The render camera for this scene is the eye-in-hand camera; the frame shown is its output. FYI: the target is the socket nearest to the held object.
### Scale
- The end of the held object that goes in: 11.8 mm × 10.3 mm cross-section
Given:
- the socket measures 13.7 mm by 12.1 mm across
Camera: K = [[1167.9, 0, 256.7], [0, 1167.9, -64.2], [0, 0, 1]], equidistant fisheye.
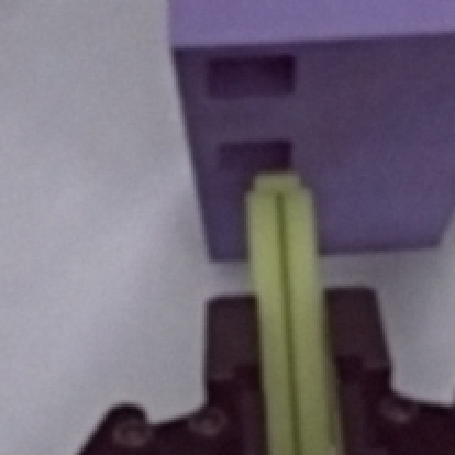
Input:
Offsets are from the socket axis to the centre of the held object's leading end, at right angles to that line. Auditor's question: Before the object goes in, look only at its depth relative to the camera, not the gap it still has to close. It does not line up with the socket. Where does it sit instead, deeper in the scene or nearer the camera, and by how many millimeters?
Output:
Deeper in the scene, 6.6 mm
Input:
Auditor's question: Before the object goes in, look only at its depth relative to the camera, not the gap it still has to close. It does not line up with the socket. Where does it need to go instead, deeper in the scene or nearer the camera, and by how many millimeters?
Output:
Nearer the camera, 6.6 mm
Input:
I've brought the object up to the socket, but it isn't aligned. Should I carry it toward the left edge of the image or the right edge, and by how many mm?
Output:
The left edge, 3.3 mm
